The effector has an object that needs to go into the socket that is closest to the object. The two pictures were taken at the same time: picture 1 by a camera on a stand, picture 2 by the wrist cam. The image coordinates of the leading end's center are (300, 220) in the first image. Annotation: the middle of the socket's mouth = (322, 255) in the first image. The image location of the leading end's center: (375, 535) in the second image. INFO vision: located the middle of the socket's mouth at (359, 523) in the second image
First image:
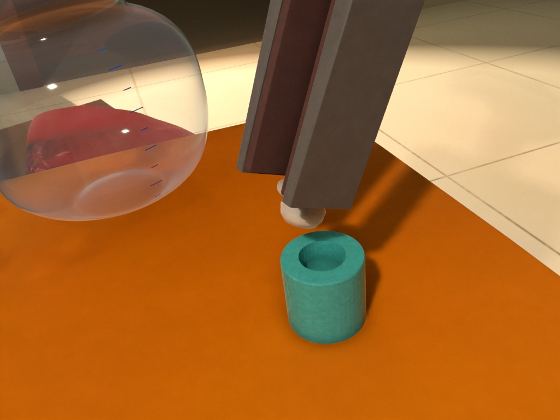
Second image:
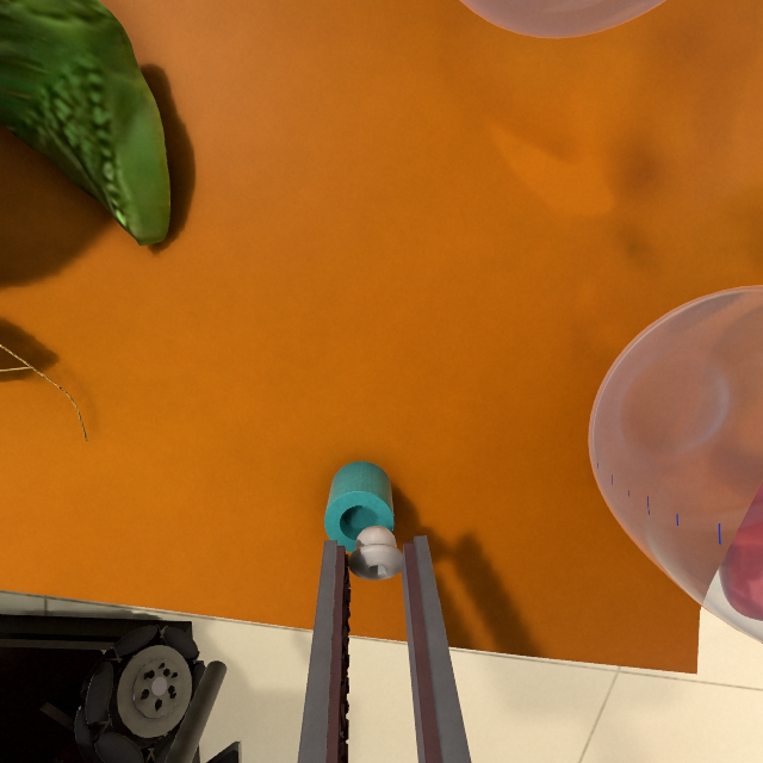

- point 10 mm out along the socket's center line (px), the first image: (319, 227)
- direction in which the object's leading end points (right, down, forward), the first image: [-0.19, 0.91, 0.36]
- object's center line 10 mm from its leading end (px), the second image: (376, 565)
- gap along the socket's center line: 11 mm
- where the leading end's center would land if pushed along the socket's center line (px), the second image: (375, 515)
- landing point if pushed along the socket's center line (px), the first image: (303, 249)
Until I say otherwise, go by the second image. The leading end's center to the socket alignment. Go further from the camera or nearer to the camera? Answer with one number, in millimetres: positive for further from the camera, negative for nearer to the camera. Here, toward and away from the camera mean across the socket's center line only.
+3
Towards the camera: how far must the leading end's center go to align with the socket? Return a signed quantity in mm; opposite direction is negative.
-3
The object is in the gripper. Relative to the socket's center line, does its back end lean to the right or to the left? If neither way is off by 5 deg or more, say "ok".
ok
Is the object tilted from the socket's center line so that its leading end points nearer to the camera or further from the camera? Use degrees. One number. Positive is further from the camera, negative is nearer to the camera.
-21
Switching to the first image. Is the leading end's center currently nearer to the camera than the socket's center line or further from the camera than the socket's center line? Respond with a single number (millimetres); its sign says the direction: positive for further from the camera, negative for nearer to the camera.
+3
